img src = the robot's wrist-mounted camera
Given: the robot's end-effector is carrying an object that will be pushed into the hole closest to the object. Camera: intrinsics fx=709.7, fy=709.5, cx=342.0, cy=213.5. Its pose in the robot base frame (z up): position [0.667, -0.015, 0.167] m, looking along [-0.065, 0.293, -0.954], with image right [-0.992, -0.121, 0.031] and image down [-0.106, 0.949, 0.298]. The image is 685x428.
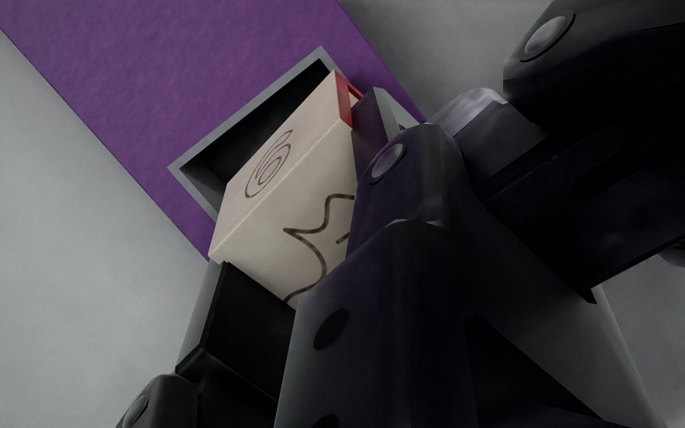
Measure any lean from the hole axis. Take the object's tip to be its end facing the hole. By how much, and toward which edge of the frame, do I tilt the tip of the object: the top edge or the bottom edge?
7° toward the bottom edge
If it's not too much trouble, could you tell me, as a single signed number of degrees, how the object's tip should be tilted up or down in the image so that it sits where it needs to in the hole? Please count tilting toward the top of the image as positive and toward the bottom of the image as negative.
-7°
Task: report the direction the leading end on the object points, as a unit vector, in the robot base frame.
[0.03, -0.12, -0.99]
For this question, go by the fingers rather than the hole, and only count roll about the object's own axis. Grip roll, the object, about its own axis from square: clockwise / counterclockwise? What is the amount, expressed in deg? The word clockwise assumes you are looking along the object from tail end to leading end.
0°
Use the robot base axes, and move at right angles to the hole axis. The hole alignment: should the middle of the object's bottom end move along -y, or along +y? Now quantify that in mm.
+y, 3 mm
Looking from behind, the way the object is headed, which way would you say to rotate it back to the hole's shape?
Clockwise.
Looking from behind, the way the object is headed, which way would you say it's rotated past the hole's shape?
Counterclockwise.
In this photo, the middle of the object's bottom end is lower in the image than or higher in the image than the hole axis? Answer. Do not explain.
Higher
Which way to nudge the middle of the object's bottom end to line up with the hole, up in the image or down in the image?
Down
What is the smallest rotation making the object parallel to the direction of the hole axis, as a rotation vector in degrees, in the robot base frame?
[7, 2, 0]
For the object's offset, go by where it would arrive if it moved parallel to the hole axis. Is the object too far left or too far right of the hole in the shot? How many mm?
Right, 7 mm
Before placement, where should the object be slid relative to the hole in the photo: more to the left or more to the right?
It should be slid more to the left.
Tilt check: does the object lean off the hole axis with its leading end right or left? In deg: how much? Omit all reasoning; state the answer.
Left, 1°
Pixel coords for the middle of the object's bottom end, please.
(336, 175)
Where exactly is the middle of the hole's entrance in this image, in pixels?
(302, 181)
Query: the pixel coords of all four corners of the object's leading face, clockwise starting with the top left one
(334, 67), (444, 168), (338, 270), (227, 182)
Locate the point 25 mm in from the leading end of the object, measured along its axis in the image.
(343, 232)
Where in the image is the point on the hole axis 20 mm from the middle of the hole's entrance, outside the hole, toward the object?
(300, 210)
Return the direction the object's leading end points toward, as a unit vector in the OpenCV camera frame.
[-0.05, -0.42, 0.91]
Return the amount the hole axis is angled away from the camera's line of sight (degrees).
15°
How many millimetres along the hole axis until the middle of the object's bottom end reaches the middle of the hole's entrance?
Can't tell exactly when looking along the axis: probably 0 to 8 mm. A side view would settle it.
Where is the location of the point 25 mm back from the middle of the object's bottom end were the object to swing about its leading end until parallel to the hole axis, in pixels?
(340, 214)
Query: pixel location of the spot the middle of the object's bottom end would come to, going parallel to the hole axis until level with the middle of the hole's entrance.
(335, 169)
